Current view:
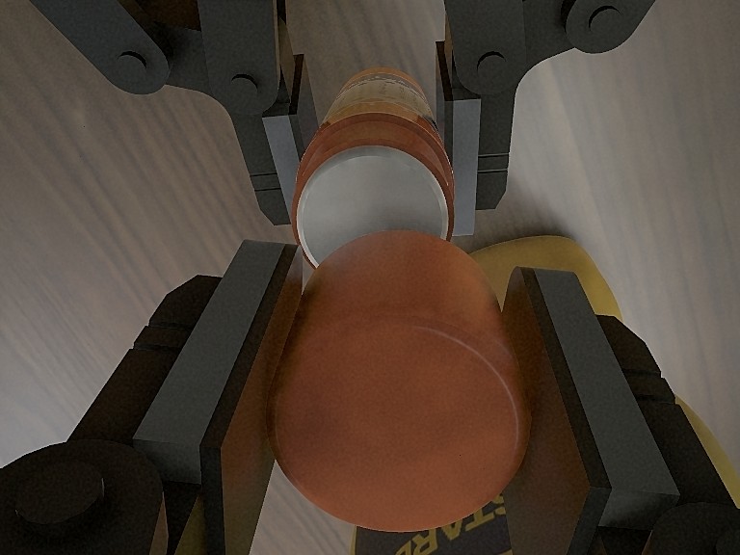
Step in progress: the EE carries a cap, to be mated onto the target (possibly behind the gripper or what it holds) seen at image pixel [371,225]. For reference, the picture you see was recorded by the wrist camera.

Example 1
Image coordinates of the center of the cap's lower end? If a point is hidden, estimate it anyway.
(398, 325)
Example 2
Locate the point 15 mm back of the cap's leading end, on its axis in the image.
(397, 383)
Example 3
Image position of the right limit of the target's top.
(448, 228)
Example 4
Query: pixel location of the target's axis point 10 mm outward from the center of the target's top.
(368, 248)
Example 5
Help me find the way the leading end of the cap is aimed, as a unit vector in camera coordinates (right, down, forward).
[0.05, -0.38, 0.93]
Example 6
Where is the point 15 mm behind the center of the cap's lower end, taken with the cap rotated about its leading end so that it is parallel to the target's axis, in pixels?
(398, 386)
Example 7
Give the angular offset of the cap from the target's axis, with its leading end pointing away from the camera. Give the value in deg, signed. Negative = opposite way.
1
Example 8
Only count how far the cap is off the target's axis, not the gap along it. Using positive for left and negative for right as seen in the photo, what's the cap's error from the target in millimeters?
-4.6 mm
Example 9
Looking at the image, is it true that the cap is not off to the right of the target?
No
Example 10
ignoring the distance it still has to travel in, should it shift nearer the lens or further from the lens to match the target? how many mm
nearer the lens, 9.8 mm
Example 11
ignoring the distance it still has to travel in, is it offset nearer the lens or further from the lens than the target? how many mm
further from the lens, 9.8 mm
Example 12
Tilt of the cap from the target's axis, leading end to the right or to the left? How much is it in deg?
0 degrees
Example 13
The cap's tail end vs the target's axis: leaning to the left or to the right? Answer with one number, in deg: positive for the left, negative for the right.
0
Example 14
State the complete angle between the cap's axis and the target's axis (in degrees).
1
